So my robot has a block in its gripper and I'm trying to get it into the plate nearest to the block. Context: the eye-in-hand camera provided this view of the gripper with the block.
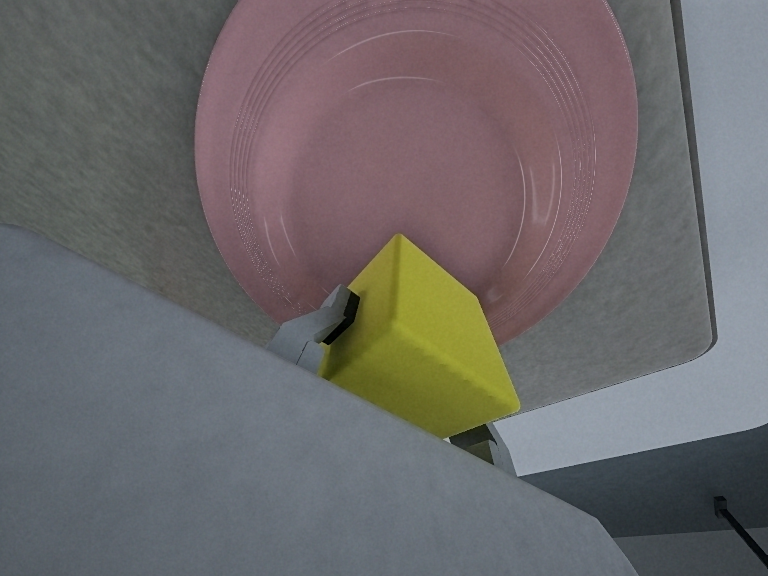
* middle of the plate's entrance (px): [402, 241]
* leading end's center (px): [402, 299]
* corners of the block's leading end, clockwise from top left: [398, 230], [477, 296], [405, 347], [332, 302]
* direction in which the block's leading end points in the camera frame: [0.08, -0.57, 0.81]
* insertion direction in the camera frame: [0.05, -0.55, 0.83]
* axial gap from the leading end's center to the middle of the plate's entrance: 3.1 mm
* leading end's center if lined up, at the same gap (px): [402, 243]
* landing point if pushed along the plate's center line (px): [402, 296]
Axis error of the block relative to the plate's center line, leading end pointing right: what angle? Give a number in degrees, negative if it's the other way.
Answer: +2
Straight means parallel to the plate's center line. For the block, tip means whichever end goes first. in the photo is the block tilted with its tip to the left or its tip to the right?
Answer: right
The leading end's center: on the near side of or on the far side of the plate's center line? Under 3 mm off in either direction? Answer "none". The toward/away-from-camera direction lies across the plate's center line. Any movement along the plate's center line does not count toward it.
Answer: far side
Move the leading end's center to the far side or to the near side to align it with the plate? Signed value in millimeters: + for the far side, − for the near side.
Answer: -34.5
